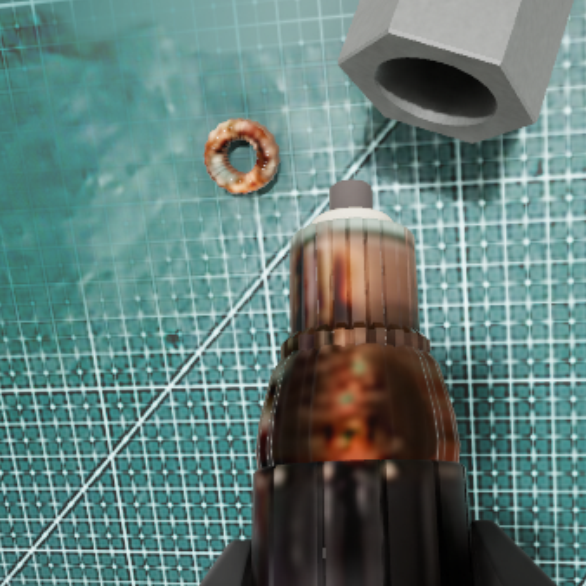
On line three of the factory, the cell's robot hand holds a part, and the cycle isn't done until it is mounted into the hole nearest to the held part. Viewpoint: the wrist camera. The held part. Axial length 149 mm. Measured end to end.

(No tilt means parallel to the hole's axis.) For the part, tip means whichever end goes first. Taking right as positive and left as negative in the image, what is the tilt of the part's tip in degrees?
-19°

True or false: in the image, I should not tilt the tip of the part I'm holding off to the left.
True

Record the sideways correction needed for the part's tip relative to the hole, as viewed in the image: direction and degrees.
Right, 19°

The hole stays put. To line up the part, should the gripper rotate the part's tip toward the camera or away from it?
Rotate the tip 8° toward the camera.

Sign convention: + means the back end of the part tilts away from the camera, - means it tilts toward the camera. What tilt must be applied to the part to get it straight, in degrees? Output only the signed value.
+8

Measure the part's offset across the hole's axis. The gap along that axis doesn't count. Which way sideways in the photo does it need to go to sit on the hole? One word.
right

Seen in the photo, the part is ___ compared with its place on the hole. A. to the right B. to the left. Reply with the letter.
B

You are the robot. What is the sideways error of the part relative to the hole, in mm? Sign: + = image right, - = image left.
-7.9 mm
